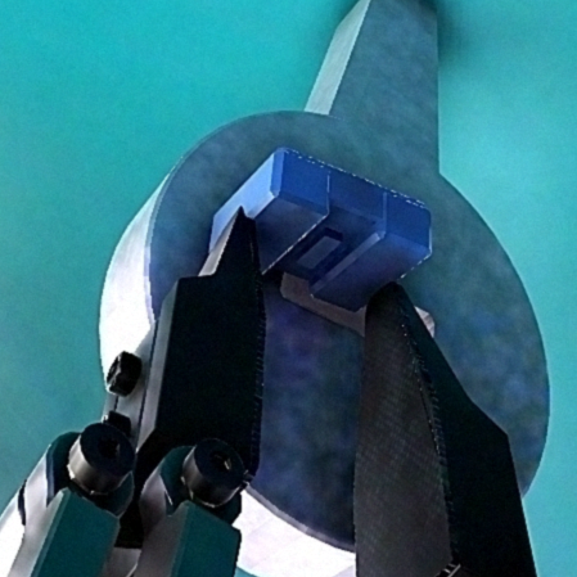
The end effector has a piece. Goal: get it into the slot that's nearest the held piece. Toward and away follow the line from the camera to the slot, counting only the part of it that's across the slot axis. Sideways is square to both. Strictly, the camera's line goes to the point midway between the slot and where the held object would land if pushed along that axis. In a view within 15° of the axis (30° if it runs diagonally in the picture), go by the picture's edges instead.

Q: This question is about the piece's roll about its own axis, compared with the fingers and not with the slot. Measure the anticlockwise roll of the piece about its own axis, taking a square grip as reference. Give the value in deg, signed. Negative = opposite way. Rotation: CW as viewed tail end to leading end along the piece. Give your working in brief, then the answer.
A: Across its leading end, its midline runs from (208, 234) to (358, 291)
Square in the fingers, that would run from (210, 225) to (357, 300)
So it's rolled about 7° anticlockwise
So: 7
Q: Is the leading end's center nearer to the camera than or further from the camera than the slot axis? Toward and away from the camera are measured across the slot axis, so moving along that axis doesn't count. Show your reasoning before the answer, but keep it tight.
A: Leading end at (285, 263), slot at (359, 306)
Gap along the axis ≈ 1.0 mm
Pushed straight in, it lands at (282, 266)
Its miss has a component of 33.2 px nearer to the camera
Scale that way ≈ 4.43 px/mm
Offset = 33.2 / 4.43 = 7.5 mm
So: Nearer
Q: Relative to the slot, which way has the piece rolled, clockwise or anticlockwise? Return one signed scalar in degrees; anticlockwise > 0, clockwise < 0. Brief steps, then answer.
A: Across its leading end, its midline runs from (208, 234) to (358, 291)
Matched to the slot, that would run from (210, 225) to (357, 300)
So it's rolled about 7° anticlockwise
So: 7
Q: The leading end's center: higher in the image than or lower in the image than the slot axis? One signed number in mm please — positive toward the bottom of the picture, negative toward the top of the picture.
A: -13.8
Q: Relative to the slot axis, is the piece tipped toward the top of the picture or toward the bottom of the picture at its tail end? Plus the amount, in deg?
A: 1° down
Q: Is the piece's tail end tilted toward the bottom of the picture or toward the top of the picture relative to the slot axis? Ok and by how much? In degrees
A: 1° down
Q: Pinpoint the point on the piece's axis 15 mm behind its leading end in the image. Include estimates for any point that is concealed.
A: (328, 223)
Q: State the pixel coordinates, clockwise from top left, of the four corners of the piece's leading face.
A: (212, 210), (359, 266), (357, 316), (204, 260)
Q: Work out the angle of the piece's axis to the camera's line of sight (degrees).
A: 40
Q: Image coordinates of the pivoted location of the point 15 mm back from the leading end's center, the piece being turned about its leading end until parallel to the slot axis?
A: (327, 221)
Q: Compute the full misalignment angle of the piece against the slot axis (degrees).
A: 1
